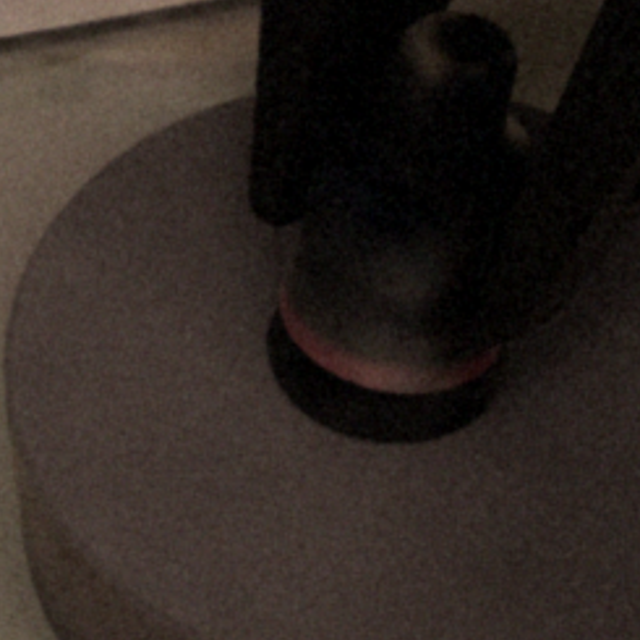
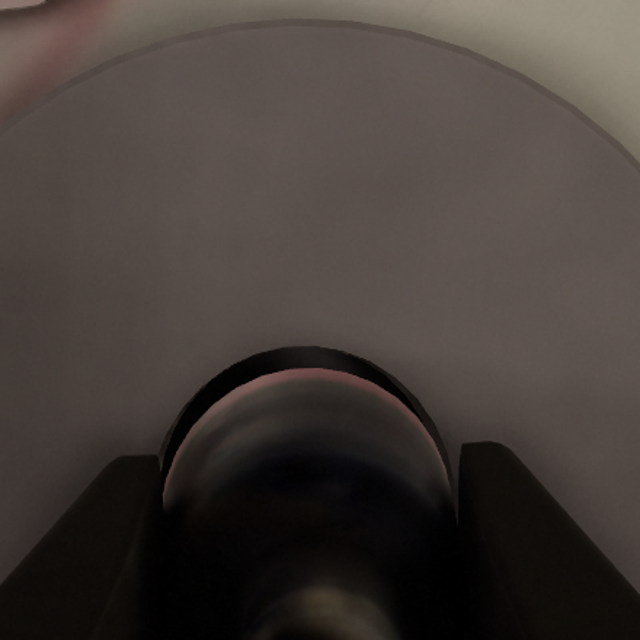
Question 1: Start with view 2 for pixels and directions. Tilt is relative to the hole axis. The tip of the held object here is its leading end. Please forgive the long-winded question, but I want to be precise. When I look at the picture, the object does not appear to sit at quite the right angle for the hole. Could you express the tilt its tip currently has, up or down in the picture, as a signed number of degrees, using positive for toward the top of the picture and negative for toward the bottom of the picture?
+11°

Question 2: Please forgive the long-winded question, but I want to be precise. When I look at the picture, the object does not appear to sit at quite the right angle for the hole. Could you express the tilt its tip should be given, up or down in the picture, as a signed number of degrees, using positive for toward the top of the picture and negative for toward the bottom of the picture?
-11°
